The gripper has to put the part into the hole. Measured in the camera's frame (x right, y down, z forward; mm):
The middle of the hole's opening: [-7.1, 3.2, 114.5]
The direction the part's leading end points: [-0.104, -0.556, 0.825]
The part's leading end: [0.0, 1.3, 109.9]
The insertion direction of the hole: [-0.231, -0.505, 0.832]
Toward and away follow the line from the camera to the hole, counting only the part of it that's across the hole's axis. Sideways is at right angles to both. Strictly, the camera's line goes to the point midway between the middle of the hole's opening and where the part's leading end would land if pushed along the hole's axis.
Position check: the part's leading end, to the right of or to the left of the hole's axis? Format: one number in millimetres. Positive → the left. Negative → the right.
-7.1

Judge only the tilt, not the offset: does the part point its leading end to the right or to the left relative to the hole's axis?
right

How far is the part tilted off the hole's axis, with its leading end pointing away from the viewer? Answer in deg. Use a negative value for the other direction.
0

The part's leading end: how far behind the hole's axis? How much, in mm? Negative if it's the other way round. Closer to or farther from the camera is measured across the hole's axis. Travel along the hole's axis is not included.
-2.0
